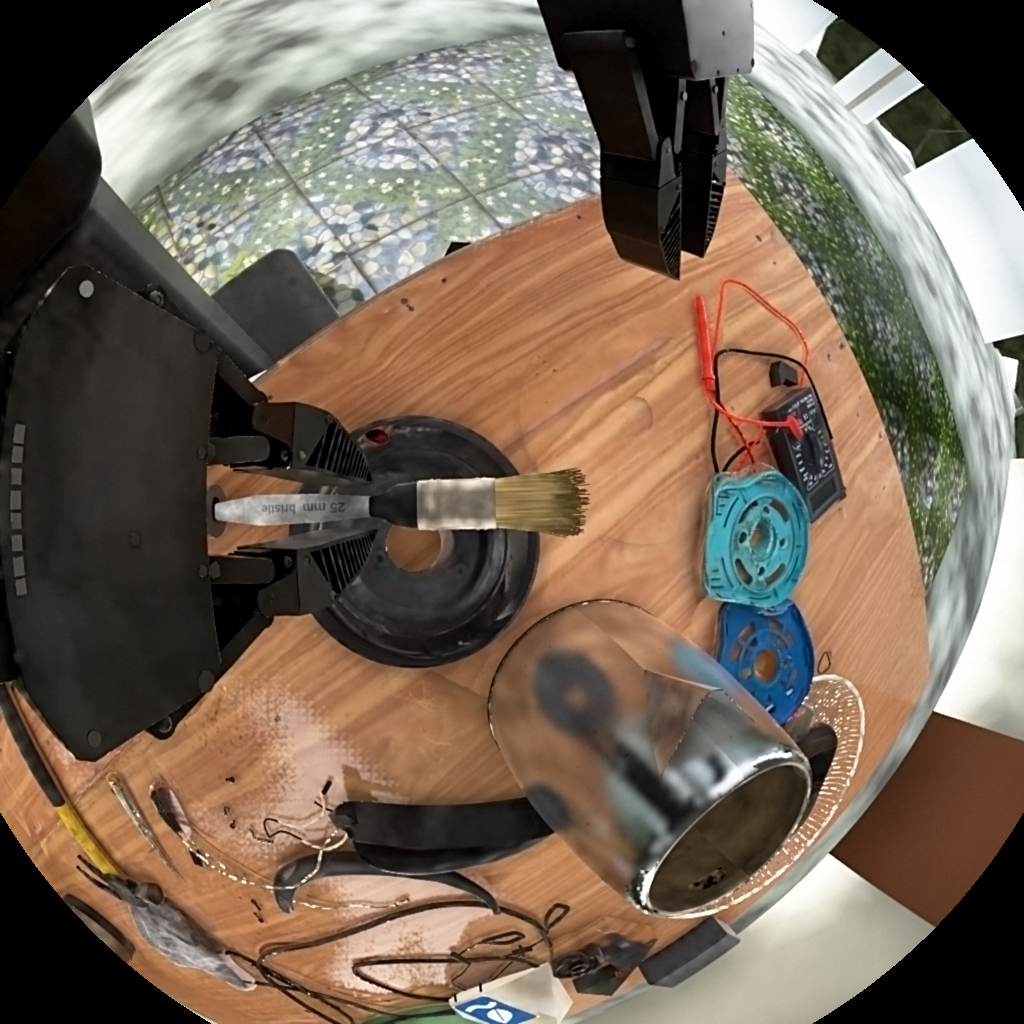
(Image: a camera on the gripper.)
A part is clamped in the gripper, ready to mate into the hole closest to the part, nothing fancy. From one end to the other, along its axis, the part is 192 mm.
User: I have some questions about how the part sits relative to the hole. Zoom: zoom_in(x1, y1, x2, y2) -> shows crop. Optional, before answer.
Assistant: zoom_in(160, 460, 290, 590)
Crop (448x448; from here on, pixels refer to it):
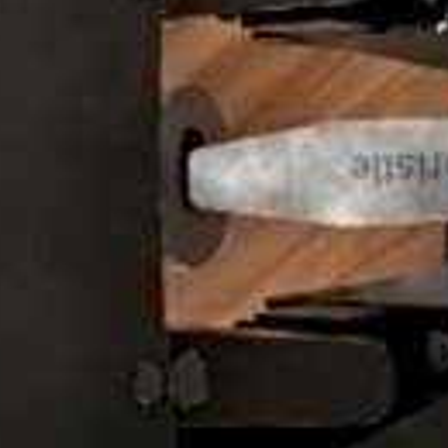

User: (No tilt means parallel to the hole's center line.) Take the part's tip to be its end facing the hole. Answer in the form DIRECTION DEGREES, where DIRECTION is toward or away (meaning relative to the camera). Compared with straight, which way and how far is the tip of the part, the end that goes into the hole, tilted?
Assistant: away 14

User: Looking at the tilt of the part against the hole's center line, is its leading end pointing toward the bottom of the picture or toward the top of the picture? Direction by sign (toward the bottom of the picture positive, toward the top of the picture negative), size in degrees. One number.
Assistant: 1

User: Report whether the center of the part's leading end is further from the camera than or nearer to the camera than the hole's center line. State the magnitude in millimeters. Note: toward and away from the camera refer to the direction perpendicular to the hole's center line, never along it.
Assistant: 7 mm nearer

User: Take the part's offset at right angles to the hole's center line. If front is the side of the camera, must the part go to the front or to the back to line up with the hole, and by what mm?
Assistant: To the back, 7 mm.
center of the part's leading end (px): [201, 178]
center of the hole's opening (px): [192, 175]
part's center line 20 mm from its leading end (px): [292, 174]
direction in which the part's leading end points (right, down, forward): [-1.00, 0.02, 0.03]
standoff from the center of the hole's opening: 6 mm
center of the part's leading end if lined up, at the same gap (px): [221, 175]
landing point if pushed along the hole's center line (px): [172, 178]
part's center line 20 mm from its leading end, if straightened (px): [308, 175]
